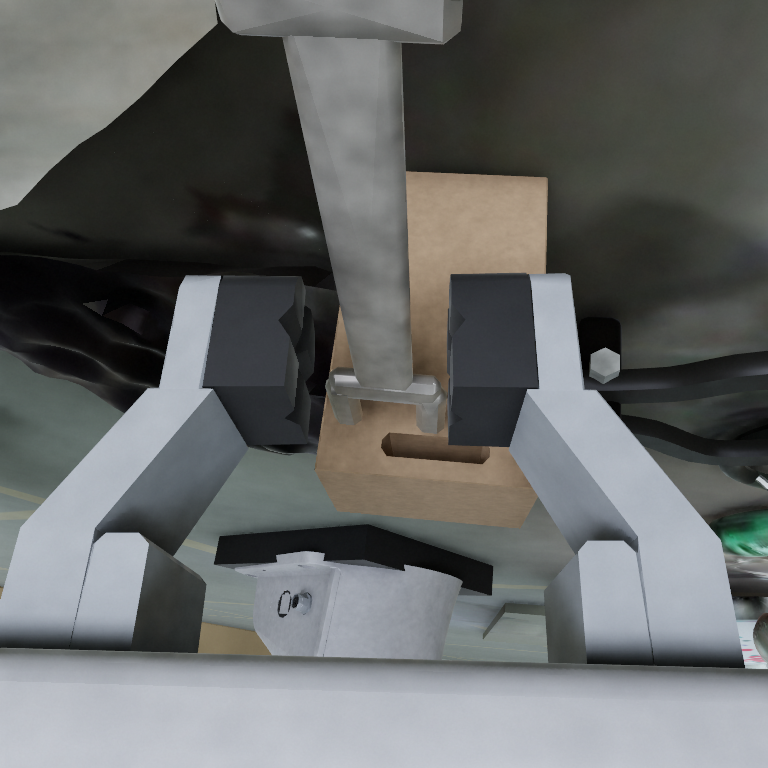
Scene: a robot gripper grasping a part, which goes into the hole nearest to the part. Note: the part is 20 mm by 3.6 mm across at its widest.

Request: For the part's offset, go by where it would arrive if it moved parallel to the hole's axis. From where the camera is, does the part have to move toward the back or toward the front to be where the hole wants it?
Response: front
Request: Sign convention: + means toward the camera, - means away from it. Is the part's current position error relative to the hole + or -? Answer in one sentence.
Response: The error is -.
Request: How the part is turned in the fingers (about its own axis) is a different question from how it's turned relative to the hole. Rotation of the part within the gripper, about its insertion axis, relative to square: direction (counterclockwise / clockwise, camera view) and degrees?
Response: clockwise, 6°
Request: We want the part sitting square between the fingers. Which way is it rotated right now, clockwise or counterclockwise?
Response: Right now it's rotated clockwise, by 6°.
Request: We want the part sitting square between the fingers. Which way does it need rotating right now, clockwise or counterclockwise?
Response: It needs rotating counterclockwise, by 6°.
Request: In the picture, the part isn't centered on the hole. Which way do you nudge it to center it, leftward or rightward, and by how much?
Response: Rightward, 8.2 mm
